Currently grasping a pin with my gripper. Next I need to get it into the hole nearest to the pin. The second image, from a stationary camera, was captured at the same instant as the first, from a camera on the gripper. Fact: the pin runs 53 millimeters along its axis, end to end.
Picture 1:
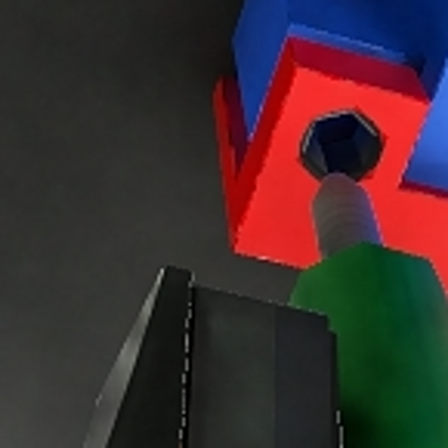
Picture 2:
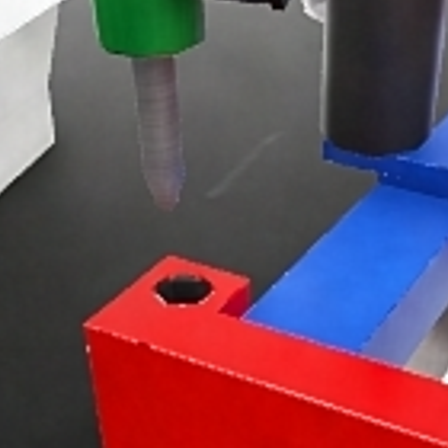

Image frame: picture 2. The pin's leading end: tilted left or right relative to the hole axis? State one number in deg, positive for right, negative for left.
1

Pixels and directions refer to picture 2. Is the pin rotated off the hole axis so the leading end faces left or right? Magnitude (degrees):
Right, 1°

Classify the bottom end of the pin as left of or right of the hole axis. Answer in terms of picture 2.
Left

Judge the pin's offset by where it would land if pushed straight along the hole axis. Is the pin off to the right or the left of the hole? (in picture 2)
It's off to the left.

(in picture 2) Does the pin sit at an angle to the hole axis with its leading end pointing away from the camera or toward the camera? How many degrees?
Toward, 1°

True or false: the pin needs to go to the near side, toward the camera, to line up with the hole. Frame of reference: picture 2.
True

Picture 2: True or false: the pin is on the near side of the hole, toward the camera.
False

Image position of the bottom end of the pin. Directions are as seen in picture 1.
(335, 183)

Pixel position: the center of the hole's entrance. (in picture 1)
(341, 147)

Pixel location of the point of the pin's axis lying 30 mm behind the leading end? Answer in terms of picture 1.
(376, 353)

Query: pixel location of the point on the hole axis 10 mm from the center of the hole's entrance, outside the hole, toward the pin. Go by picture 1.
(354, 190)

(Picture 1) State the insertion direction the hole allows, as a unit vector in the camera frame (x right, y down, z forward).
[-0.08, -0.39, 0.92]

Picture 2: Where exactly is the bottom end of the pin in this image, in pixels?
(167, 206)

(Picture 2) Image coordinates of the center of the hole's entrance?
(183, 288)

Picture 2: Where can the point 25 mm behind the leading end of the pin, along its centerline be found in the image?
(150, 35)

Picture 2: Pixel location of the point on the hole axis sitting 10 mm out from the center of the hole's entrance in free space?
(180, 232)

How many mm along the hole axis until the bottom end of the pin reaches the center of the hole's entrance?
12.9 mm

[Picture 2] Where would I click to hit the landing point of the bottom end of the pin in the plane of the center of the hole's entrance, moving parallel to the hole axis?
(172, 279)

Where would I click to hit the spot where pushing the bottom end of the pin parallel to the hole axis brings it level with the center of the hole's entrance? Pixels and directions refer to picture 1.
(320, 129)

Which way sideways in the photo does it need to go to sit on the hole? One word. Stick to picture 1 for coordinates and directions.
right

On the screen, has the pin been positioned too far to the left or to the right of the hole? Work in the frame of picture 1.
It has been positioned too far to the left.
